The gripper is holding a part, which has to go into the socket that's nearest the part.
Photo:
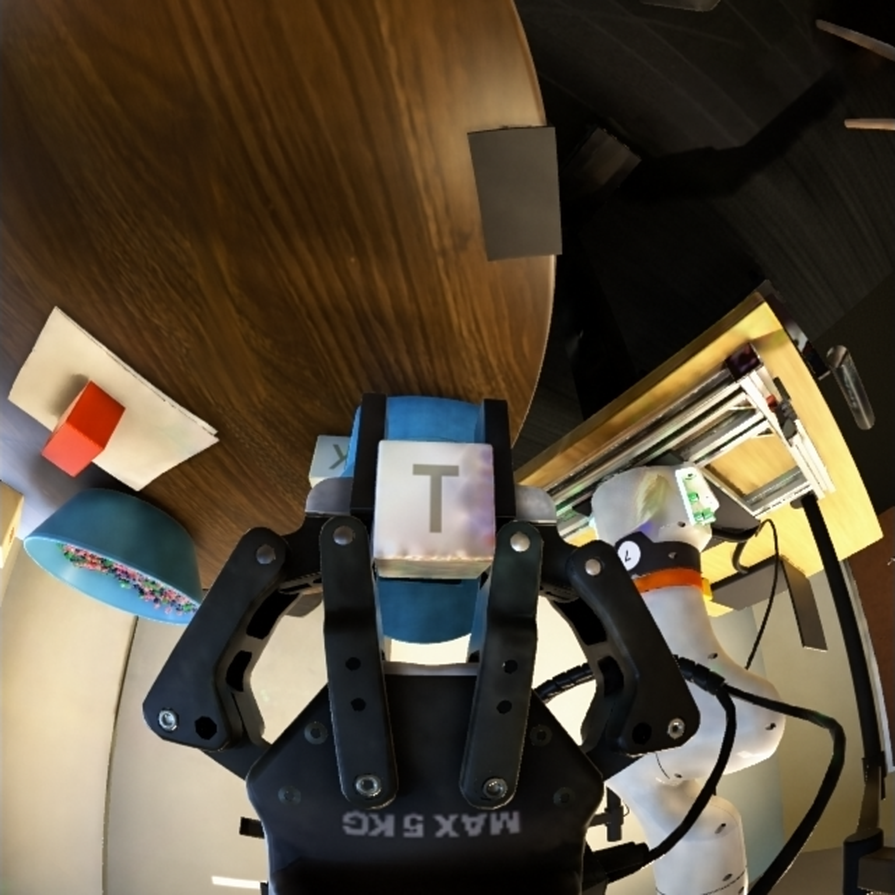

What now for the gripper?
Swing the part's tail end 10° down in the image, pivoting on its leading end. Twist it 3° clockwise, as seen from its tail end. Move the part 0.0006 m left and 0.0022 m down in the image. Then push it straight in.
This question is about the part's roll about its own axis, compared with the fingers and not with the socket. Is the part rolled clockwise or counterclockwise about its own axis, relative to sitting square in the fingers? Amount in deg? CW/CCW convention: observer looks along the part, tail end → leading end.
1° counterclockwise
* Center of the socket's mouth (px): (424, 538)
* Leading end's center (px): (428, 528)
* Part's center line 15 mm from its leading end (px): (431, 515)
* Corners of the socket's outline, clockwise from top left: (384, 490), (471, 496), (465, 587), (377, 580)
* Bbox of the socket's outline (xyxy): [377, 490, 471, 587]
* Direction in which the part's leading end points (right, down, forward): [-0.08, 0.41, 0.91]
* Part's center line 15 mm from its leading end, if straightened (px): (430, 524)
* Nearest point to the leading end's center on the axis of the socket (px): (426, 535)
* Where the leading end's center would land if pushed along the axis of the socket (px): (426, 532)
